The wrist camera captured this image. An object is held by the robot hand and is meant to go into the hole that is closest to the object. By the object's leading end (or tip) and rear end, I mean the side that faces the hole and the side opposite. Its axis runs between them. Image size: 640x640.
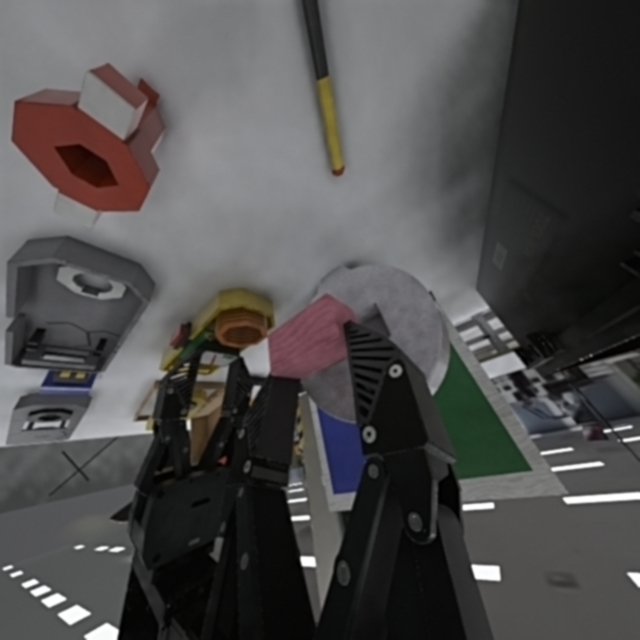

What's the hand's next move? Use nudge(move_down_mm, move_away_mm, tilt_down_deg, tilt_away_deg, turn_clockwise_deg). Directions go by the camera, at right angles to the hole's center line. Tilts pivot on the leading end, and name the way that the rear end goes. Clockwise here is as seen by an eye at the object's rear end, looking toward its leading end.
nudge(-15.8, -0.1, -1, 0, 0)
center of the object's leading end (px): (326, 345)
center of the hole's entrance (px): (351, 335)
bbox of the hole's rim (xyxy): [320, 301, 391, 367]
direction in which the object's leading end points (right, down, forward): [0.63, 0.29, 0.72]
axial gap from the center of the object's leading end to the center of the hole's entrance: 27.2 mm
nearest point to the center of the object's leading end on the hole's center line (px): (334, 327)
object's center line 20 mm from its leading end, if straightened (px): (310, 339)
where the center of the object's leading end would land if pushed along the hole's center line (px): (344, 351)
